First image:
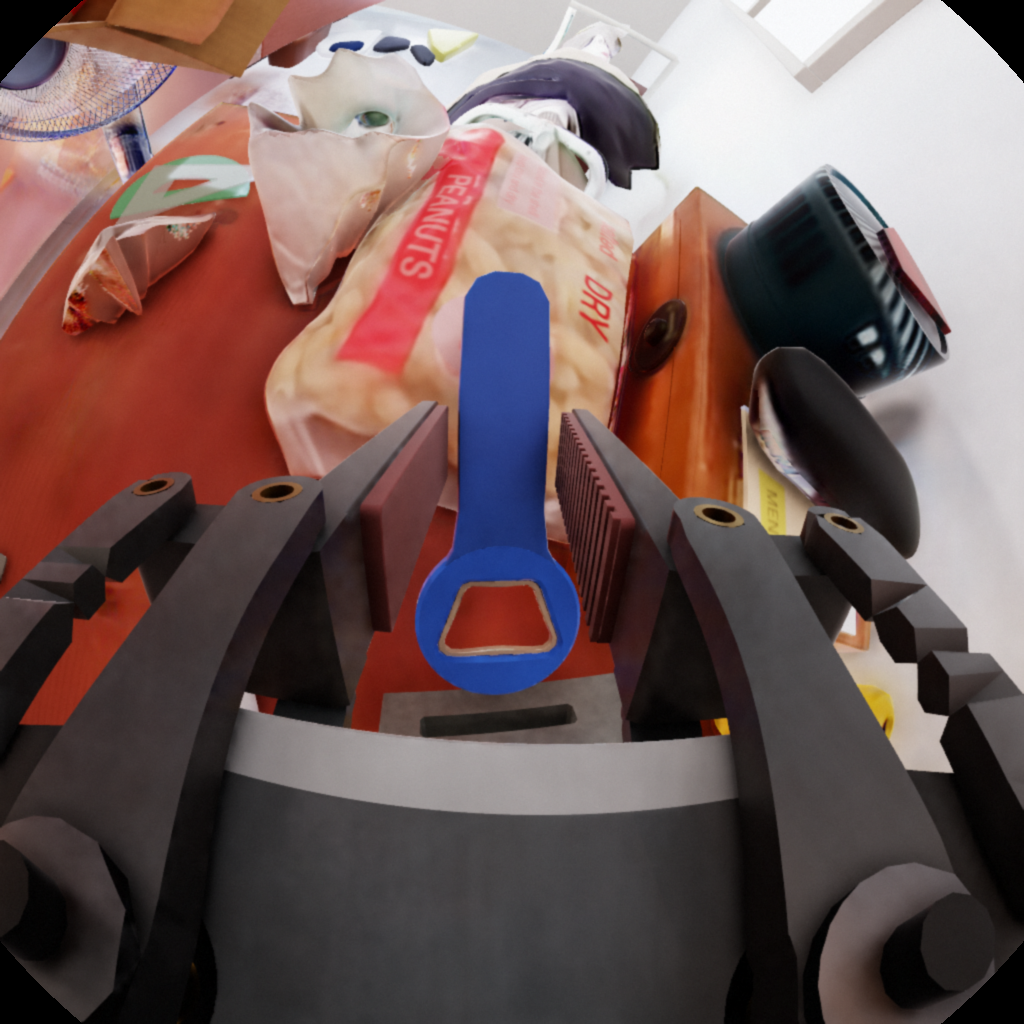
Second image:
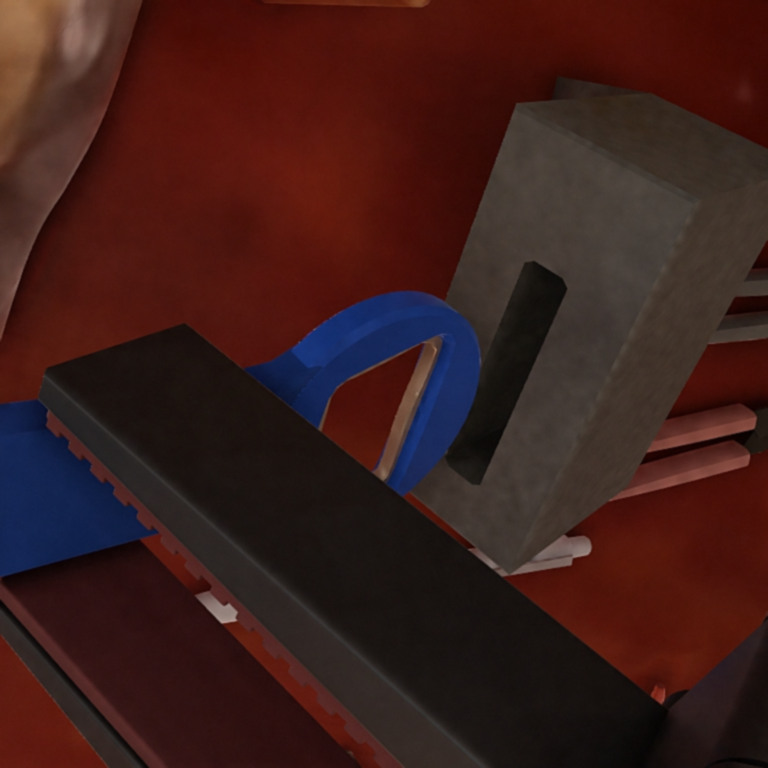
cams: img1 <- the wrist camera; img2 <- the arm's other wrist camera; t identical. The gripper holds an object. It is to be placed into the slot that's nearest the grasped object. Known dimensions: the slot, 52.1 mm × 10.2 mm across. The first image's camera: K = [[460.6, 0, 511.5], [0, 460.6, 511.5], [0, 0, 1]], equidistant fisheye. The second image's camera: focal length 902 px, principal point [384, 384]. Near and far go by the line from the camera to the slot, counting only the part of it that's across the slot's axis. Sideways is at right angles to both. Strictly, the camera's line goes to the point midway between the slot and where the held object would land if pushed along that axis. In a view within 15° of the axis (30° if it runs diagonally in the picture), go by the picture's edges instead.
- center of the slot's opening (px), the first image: [498, 721]
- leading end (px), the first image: [497, 691]
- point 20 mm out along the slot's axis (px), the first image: [497, 675]
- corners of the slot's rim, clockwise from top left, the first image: [420, 716], [571, 703], [578, 722], [419, 737]
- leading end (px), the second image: [461, 400]
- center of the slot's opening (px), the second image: [501, 380]
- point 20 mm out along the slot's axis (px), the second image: [441, 408]
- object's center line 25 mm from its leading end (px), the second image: [363, 420]
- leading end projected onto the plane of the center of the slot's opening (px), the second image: [501, 381]
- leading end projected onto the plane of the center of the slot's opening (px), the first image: [498, 722]

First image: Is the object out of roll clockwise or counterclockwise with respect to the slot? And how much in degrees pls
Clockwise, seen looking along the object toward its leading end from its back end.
counterclockwise, 1°

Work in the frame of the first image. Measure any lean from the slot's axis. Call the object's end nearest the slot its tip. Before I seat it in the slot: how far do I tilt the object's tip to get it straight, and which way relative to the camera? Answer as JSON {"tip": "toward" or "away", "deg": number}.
{"tip": "away", "deg": 10}

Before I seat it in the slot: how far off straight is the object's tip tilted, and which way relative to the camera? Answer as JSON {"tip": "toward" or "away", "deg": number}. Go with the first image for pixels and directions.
{"tip": "toward", "deg": 10}

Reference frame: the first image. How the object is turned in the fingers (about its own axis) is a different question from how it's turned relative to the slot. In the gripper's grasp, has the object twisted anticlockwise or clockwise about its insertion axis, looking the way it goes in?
Anticlockwise

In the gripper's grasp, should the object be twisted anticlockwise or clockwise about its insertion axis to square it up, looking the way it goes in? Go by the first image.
Clockwise

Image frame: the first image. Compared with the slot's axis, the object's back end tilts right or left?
right

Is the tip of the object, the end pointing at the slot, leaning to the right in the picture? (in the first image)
No

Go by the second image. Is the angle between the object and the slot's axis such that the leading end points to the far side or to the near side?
near side
